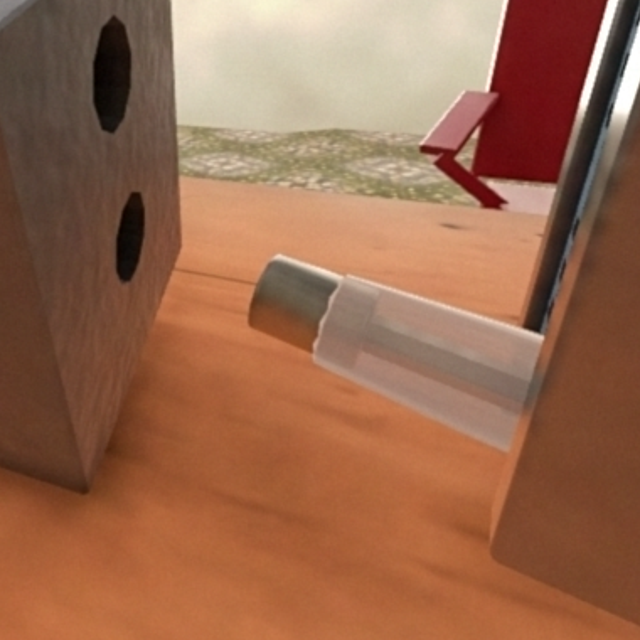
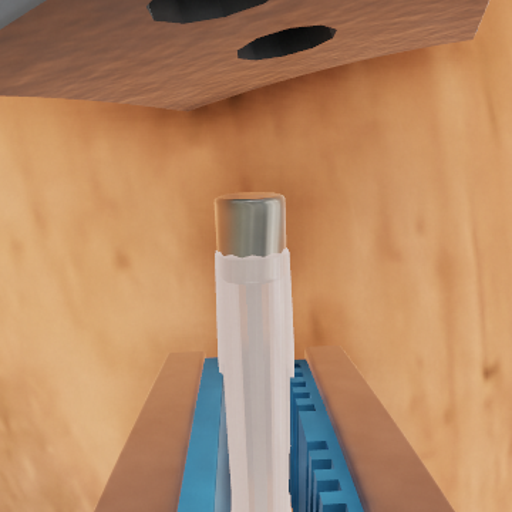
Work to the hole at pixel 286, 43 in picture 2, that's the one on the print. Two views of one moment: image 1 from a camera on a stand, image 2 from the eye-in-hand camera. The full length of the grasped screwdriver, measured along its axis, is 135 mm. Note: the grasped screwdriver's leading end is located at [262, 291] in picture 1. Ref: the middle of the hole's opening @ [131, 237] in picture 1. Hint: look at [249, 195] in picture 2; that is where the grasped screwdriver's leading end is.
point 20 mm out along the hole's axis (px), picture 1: [284, 259]
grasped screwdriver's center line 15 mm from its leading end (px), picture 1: [411, 349]
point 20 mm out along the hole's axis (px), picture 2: [328, 187]
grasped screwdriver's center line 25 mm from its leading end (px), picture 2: [256, 372]
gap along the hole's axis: 18.5 mm
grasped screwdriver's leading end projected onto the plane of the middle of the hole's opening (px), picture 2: [209, 61]
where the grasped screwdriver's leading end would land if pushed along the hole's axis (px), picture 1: [105, 265]
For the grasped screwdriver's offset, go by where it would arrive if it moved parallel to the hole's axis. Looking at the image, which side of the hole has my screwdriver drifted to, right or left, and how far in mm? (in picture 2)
Left, 9.9 mm
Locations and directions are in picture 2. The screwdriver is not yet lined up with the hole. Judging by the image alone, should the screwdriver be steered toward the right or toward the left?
Toward the right
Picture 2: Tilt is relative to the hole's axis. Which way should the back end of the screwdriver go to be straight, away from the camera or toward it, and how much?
Toward the camera, 7 degrees.
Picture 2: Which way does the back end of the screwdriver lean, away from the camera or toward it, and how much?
Away from the camera, 7 degrees.
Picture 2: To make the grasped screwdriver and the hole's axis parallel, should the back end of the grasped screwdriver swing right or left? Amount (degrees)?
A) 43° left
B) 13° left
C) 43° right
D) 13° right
D
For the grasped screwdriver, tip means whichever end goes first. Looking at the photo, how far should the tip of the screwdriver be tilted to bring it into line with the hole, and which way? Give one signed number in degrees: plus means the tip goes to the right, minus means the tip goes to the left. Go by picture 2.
-13°
